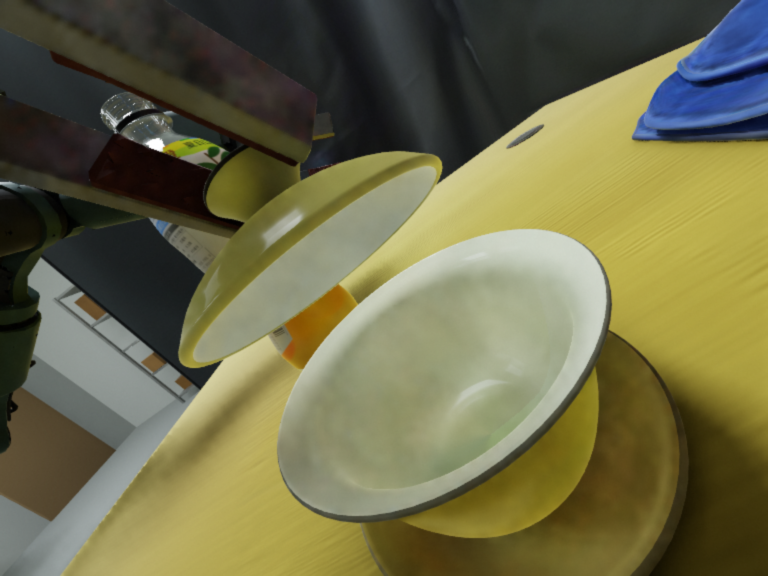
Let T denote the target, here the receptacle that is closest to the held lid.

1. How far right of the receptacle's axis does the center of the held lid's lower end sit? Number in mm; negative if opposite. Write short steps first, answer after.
Bottom at (330, 270), receptacle at (410, 327)
Gap along the axis ≈ 25.2 mm
Pushed straight in, it lands at (385, 337)
Its miss has a component of 25.8 px left
Scale that way ≈ 3.55 px/mm
Offset = 25.8 / 3.55 = 7.3 mm
=> -7.3
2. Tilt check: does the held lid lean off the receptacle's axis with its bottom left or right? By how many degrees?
1° right
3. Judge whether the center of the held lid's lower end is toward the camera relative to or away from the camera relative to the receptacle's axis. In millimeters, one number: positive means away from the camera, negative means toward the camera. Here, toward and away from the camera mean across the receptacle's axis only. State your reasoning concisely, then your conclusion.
Bottom at (330, 270), receptacle at (410, 327)
Gap along the axis ≈ 25.2 mm
Pushed straight in, it lands at (385, 337)
Its miss has a component of 7.7 px away from the camera
Scale that way ≈ 1.63 px/mm
Offset = 7.7 / 1.63 = 4.7 mm
=> +4.7
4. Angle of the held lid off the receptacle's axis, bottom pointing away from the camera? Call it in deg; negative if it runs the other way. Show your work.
If it were straight, the held lid would be seen about 80° from end-on
It's seen about 99° from end-on
Its back end leans 99 - 80 = 19° away from the camera, so its bottom points toward the camera
=> -19
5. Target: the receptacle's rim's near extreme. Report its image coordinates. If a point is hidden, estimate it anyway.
(515, 438)
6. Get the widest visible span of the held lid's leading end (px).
329
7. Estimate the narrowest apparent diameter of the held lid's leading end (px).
61
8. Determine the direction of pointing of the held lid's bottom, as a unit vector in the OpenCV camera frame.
[0.64, 0.77, 0.00]
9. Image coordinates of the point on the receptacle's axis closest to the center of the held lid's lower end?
(355, 255)
